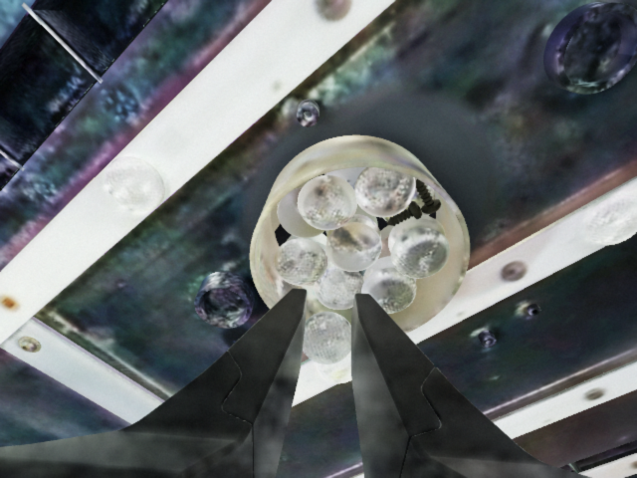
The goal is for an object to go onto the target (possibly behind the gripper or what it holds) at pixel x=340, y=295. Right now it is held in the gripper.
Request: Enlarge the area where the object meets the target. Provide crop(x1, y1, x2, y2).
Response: crop(250, 250, 390, 390)
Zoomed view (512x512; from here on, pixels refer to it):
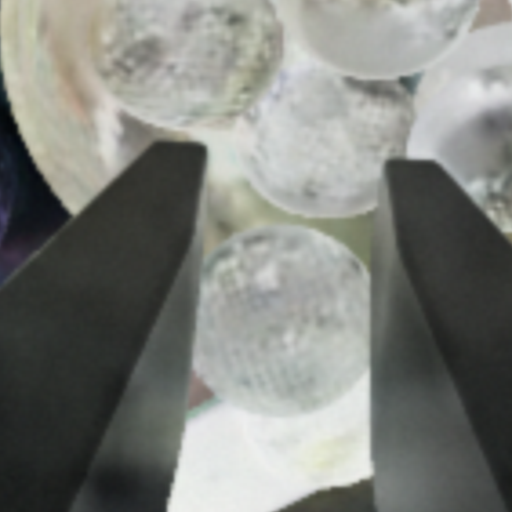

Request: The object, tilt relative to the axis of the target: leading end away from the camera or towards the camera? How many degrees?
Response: 21.8° away

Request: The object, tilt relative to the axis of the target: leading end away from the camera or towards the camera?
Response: away

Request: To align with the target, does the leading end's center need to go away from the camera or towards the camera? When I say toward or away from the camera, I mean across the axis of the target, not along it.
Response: towards

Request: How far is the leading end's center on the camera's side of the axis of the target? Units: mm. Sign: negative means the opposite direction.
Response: -8
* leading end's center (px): [280, 316]
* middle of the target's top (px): [331, 166]
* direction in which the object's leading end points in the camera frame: [0.01, -0.17, 0.99]
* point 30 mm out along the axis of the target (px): [350, 478]
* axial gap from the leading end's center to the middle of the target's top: 8 mm
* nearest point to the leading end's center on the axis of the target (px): [335, 236]
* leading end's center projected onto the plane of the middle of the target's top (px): [279, 244]
